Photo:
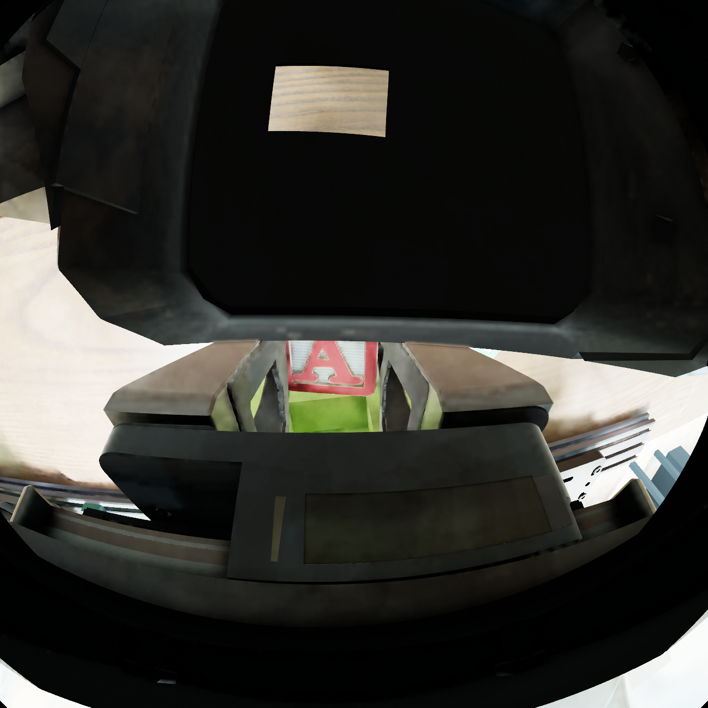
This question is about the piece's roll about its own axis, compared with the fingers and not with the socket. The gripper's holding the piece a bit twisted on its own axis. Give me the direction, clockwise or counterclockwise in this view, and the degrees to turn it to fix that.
Counterclockwise, 8°
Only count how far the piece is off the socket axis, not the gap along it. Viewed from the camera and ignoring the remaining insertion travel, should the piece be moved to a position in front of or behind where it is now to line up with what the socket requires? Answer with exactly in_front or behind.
in_front
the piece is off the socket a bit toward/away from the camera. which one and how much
away, 1 mm
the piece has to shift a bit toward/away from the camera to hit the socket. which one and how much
toward, 1 mm
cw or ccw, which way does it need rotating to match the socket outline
ccw
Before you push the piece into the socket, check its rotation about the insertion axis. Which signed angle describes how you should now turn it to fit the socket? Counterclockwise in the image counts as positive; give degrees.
+10°
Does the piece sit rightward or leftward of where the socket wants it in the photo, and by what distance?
Rightward, 6 mm
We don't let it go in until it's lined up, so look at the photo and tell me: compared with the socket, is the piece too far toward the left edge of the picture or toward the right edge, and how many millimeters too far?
Toward the right edge, 6 mm
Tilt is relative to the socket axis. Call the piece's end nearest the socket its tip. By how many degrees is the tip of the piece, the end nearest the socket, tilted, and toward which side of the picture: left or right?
5° to the left
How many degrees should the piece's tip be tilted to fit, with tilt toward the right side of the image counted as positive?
5°
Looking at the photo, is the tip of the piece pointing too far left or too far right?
It's pointing too far left.
